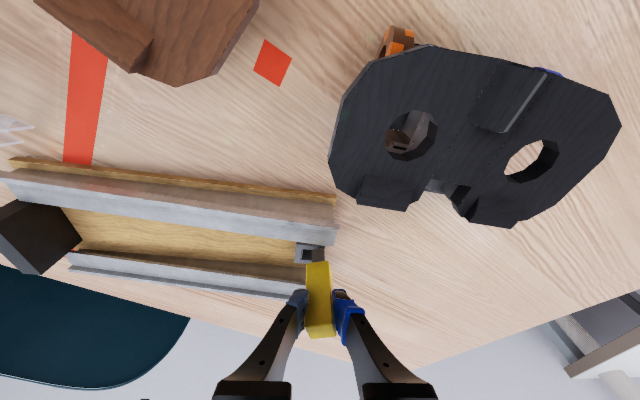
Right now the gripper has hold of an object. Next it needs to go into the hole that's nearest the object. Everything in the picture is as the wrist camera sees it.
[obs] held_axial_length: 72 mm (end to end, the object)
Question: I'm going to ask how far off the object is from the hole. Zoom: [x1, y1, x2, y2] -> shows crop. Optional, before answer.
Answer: [260, 210, 360, 310]
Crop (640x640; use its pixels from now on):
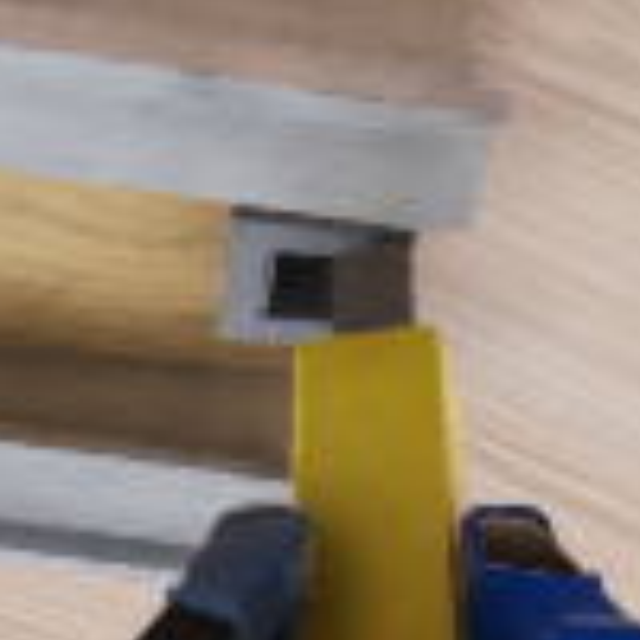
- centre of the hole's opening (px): x=313, y=289
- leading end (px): x=378, y=267
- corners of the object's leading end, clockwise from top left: x=335, y=248, x=407, y=238, x=419, y=285, x=350, y=295
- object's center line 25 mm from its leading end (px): x=381, y=410
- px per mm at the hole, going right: 6.4
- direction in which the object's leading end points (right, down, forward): [-0.02, -0.59, 0.81]
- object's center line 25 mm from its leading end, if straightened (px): x=379, y=410
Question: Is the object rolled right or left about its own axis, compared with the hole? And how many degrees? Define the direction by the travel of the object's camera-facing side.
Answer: Hard to tell from this view: probably between 32 degrees left and 2 degrees left. I'd look again from closer, or from another side.
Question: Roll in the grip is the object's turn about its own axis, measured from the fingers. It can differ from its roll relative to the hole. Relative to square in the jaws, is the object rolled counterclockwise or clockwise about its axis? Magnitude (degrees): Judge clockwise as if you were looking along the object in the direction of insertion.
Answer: Unclear from this view: probably between 0 degrees and 30 degrees counterclockwise. A closer look or another angle would help.
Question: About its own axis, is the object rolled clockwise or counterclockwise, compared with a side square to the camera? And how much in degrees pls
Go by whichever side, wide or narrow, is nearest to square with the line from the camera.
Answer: Unclear from this view: somewhere between 15 degrees clockwise and 15 degrees counterclockwise. I'd look again from closer, or from another side.
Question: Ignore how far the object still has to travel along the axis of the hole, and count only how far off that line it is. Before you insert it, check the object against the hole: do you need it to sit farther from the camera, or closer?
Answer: Farther
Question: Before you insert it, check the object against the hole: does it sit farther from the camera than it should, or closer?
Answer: Closer
